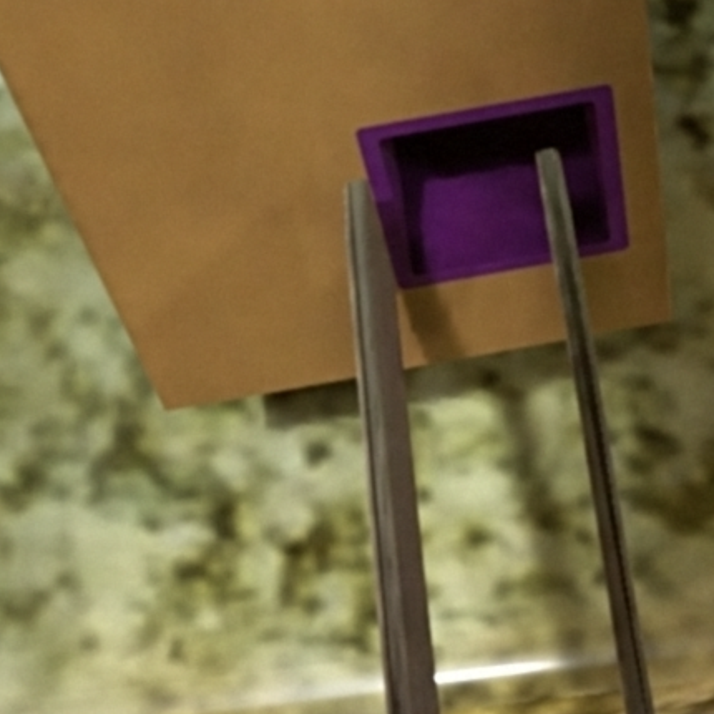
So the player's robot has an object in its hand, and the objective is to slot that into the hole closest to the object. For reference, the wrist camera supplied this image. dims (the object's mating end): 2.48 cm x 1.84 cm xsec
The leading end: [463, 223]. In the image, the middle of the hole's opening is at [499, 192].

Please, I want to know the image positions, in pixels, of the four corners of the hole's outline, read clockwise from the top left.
[377, 139], [594, 100], [611, 241], [413, 276]
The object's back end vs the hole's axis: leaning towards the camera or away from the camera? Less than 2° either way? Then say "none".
Towards
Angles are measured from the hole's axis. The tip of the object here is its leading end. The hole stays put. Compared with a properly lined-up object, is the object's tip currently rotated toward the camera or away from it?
The tip is rotated 5° away from the camera.
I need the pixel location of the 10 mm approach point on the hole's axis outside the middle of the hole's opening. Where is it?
[509, 248]
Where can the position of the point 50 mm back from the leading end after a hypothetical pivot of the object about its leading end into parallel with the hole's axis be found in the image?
[515, 551]
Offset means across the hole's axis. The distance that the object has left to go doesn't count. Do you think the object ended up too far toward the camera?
Yes
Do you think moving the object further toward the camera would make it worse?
Yes
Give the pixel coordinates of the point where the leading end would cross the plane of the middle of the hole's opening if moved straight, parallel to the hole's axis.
[454, 165]
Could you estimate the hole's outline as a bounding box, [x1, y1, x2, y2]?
[377, 100, 611, 276]
